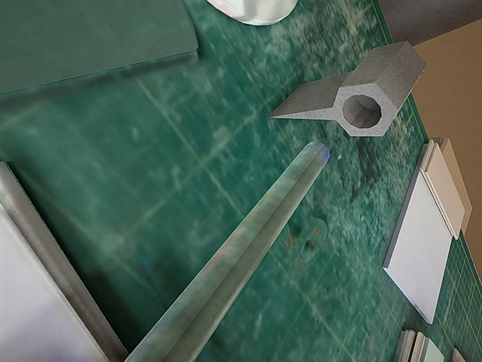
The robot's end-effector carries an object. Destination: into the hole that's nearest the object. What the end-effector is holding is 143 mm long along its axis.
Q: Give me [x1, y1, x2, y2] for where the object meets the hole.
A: [230, 60, 390, 220]
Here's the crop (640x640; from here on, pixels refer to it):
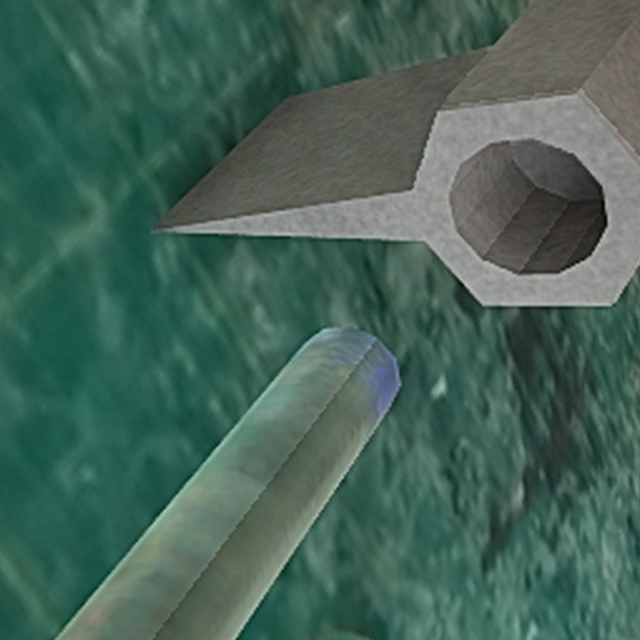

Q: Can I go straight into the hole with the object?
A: Not yet. Swing the object's tail end 13 degrees away from the camera, pivoting on its leading end. Move the object 3.8 mm right and 4.5 mm towards the camera. Then push it straight in.
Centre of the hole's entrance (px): (524, 210)
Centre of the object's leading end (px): (353, 366)
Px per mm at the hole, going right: 10.4
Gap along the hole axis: 25.0 mm
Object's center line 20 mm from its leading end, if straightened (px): (240, 510)
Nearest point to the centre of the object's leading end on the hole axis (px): (410, 362)
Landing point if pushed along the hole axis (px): (469, 220)
